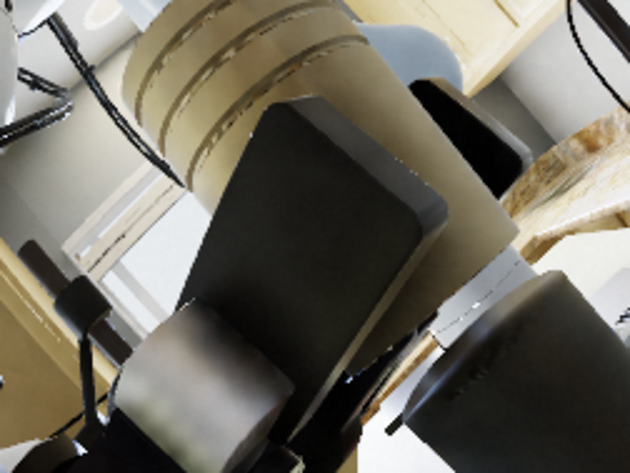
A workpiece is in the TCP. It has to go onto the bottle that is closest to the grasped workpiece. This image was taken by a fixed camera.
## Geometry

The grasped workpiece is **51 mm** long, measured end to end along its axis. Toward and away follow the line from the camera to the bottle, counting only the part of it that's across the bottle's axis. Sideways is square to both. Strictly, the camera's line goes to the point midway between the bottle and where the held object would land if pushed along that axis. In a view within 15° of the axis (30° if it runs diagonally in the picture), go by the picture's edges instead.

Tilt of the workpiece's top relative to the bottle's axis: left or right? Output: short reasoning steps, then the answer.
Leading end at (434, 303)
50 mm back along its center line: (214, 36)
If it were straight, that would be at (194, 40)
The difference has a component of 18.1 px right
At about 7.49 px/mm, that's 18.1 / 7.49 = 2.4 mm
Its top leans asin(2.4 / 50) = 3° that way, so its leading end points left
So: right
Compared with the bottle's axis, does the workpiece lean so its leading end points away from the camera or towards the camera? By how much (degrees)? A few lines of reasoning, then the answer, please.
If it were straight, the workpiece would be seen about 83° from end-on
It's seen about 87° from end-on
Its top leans 87 - 83 = 4° away from the camera, so its leading end points towards the camera
So: towards, 4°
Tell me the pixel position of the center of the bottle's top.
(479, 343)
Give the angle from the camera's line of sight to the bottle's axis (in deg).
77°
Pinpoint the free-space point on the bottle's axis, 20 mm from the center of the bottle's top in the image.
(375, 231)
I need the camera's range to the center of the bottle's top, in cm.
8.7 cm
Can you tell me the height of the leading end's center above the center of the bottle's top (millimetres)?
7.5 mm
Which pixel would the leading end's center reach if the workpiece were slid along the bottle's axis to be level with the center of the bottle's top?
(472, 342)
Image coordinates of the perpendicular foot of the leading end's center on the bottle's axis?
(440, 302)
